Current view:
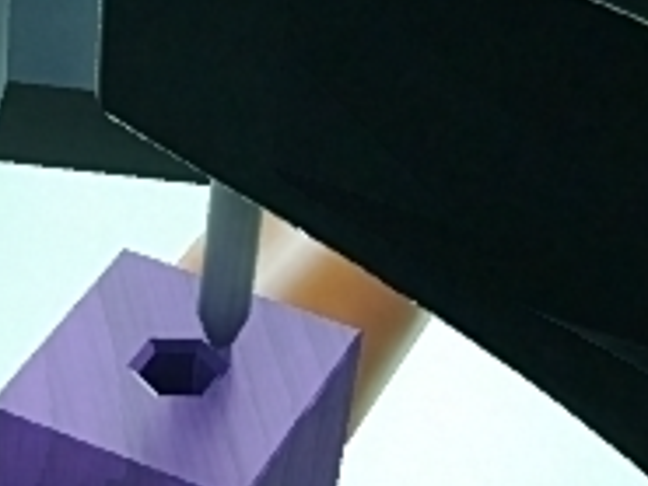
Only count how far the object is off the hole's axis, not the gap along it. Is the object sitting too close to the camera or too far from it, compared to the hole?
Too far
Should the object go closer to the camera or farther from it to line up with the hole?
Closer
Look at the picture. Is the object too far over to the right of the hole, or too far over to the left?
right
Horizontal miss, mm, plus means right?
3.1 mm
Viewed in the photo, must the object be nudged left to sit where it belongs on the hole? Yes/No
Yes
